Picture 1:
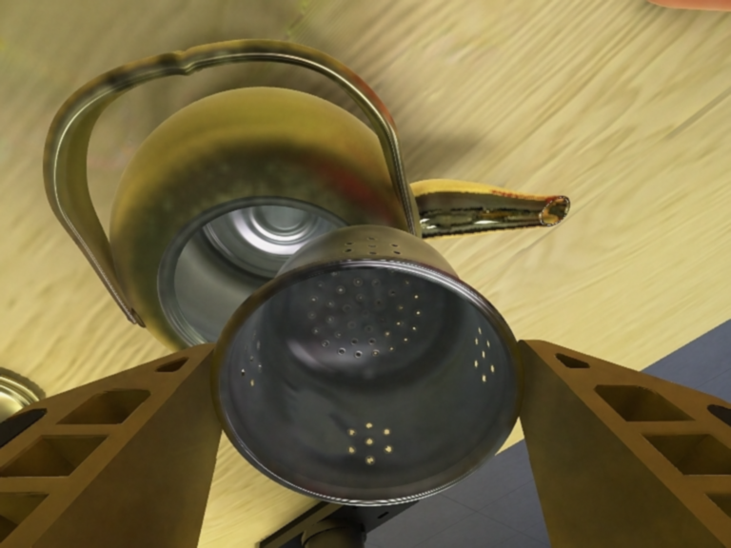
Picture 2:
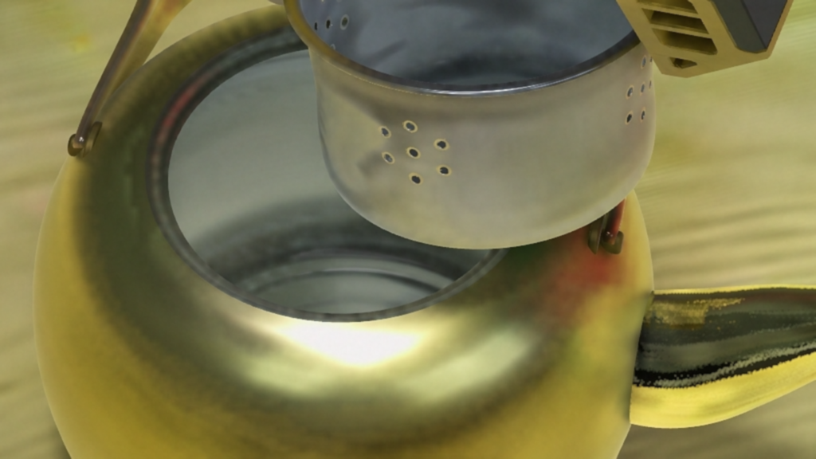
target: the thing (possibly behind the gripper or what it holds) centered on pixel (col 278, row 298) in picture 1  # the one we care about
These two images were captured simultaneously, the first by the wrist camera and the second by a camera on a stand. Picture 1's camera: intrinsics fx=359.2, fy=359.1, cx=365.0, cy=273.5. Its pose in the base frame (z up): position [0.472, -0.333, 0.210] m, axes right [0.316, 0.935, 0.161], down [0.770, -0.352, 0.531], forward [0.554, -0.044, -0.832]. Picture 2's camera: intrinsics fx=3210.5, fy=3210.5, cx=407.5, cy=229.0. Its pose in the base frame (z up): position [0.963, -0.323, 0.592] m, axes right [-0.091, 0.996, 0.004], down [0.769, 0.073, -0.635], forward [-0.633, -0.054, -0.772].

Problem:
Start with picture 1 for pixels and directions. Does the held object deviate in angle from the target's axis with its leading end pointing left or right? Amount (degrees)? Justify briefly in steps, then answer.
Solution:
Leading end at [366, 312]
30 mm back along its center line: [367, 367]
If it were straight, that would be at [384, 379]
The difference has a component of 16.4 px left
At about 3.64 px/mm, that's 16.4 / 3.64 = 4.5 mm
Its back end leans asin(4.5 / 30) = 9° that way, so its leading end points right
=> Right, 9°

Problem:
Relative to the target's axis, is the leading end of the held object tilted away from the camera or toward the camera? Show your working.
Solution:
Leading end at [366, 312]
30 mm back along its center line: [367, 367]
If it were straight, that would be at [384, 379]
The difference has a component of 12.1 px toward the camera
At about 2.54 px/mm, that's 12.1 / 2.54 = 4.8 mm
Its back end leans asin(4.8 / 30) = 9° that way, so its leading end points away from the camera
=> Away

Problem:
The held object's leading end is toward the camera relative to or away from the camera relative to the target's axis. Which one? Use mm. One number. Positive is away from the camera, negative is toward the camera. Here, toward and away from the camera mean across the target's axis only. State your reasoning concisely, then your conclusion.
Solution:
Picture 1: leading end at [366, 312], target at [278, 298]
Picture 2: leading end at [489, 156], target at [344, 166]
Let g be the gap along the axis, d the offset away from picture 1's camera, and s the offset to the right in picture 1
s ≈ 30.9 mm
In picture 1 it looks 3.4 mm out along the axis: 0.59 g + 0.8 d - 0.15 s = 3.4
In picture 2 it looks 1.4 mm out along the axis: 0.65 g - 0.69 d - 0.32 s = 1.4
Solving: g = 15.7 mm, d = -1.6 mm
=> -1.6

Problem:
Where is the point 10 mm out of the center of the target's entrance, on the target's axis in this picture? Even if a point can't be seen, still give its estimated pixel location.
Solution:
[276, 314]

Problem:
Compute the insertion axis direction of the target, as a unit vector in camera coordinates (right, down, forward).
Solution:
[-0.16, -0.53, 0.83]

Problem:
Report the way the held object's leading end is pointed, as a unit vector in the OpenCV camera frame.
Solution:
[-0.01, -0.40, 0.92]

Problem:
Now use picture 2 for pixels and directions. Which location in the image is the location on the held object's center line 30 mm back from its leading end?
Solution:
[481, 32]

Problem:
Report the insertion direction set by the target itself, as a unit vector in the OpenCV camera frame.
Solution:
[0.00, 0.64, 0.77]

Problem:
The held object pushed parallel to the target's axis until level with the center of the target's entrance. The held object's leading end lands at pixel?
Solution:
[487, 208]

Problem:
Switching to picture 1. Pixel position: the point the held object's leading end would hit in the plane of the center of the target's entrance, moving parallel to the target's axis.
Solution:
[359, 286]

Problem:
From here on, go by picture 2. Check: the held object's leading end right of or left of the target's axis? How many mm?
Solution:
Right, 29.0 mm

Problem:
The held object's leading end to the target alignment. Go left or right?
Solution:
Left

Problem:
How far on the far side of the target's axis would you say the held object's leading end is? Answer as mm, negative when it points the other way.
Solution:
-10.7

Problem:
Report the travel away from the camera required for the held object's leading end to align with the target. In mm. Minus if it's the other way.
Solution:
+10.7
